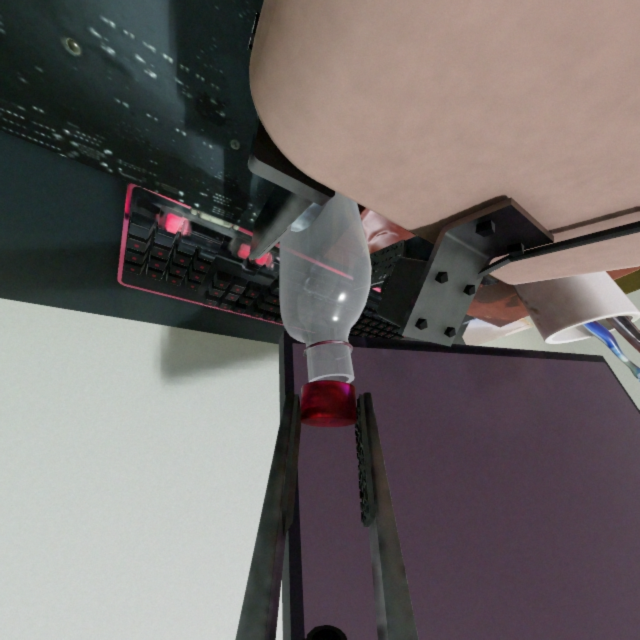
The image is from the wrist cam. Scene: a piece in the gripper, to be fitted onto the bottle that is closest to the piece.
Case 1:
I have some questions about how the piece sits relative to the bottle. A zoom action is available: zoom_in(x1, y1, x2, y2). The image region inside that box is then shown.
zoom_in(280, 340, 380, 440)
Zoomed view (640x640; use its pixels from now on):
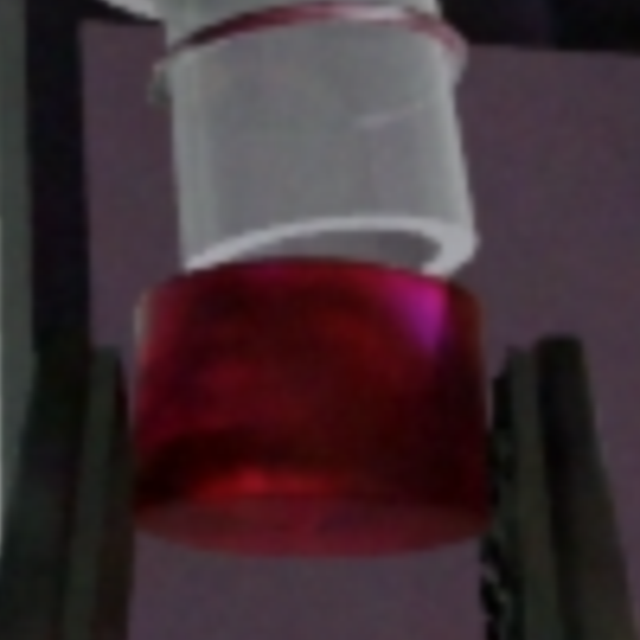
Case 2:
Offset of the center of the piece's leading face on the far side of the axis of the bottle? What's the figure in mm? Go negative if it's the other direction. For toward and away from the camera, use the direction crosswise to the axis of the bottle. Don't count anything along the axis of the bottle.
5
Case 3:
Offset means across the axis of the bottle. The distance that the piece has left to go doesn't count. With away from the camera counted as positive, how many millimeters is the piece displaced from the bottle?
5 mm
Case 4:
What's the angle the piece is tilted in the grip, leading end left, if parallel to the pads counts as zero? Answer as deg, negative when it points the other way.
1
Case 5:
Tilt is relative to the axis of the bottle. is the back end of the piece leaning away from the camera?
no
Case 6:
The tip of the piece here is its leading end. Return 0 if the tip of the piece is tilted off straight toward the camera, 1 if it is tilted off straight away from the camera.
1
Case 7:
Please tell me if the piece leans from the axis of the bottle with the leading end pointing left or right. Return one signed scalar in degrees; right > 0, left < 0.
6
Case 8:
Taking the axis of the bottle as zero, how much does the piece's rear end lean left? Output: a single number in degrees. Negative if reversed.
6
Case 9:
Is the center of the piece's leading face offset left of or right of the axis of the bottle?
left
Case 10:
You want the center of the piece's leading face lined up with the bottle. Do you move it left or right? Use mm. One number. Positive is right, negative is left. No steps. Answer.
2
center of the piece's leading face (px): x=308, y=312
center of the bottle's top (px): x=330, y=263
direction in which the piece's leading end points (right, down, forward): [0.01, -0.85, 0.52]
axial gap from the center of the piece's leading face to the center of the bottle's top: 3 mm
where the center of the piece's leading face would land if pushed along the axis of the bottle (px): x=304, y=282
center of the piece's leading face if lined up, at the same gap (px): x=333, y=293
